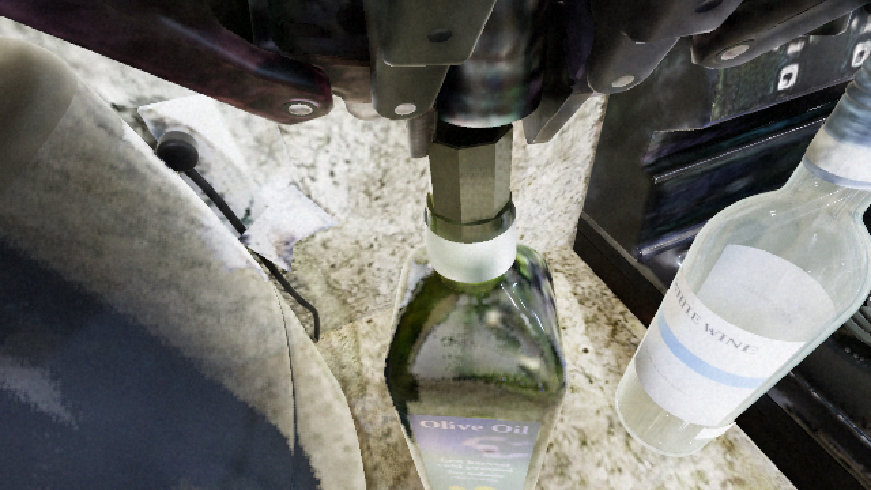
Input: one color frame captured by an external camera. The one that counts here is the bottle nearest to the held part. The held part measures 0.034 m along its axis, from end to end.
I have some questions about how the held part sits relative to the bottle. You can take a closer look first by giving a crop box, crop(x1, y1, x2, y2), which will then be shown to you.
crop(350, 0, 570, 220)
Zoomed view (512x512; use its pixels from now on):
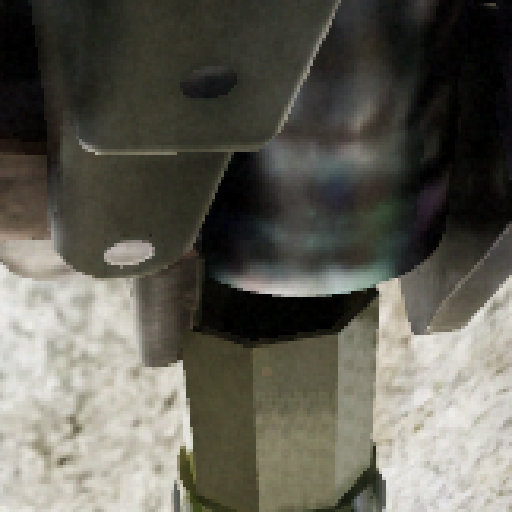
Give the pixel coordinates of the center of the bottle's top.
(270, 288)
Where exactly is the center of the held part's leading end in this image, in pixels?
(306, 221)
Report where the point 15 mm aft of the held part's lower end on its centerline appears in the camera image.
(308, 84)
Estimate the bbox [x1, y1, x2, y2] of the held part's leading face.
[172, 160, 445, 296]
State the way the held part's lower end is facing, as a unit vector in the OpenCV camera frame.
[0.07, 0.66, 0.74]
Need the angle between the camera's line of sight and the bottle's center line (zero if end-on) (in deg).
61°
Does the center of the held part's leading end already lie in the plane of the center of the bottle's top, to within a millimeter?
No
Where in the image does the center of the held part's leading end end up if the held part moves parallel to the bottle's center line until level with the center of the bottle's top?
(306, 279)
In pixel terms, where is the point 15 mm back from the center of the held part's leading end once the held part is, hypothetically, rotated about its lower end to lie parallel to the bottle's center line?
(306, 81)
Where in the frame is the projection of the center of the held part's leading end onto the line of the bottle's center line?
(268, 231)
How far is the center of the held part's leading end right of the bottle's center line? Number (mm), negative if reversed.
4
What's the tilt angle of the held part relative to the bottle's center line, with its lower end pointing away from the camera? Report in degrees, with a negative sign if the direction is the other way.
3
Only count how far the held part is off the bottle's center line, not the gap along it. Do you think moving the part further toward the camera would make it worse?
No
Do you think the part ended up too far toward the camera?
No
